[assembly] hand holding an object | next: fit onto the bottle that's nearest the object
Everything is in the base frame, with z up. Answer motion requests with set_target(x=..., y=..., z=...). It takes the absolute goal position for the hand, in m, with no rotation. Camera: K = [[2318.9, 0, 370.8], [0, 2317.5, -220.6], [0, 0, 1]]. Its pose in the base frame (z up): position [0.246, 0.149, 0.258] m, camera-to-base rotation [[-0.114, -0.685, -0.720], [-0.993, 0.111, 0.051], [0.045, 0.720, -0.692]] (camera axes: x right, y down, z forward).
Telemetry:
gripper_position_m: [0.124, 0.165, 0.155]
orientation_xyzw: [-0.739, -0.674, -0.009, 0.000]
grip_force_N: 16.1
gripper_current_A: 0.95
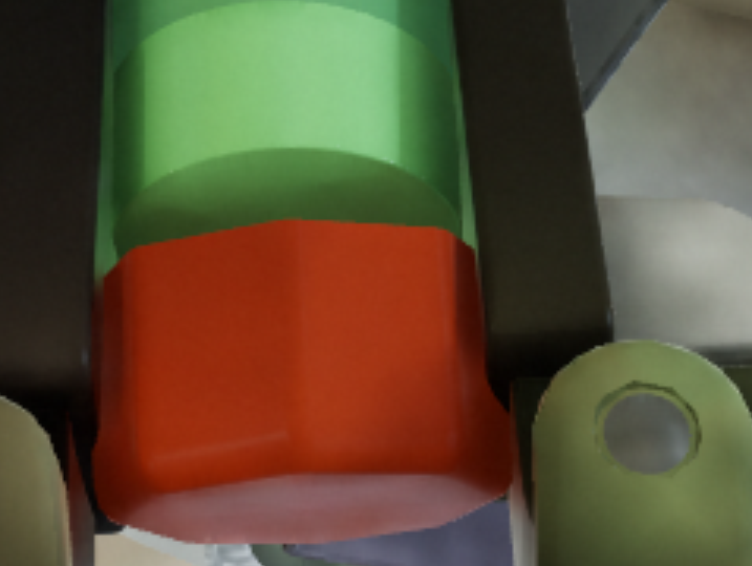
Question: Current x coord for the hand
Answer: 0.124
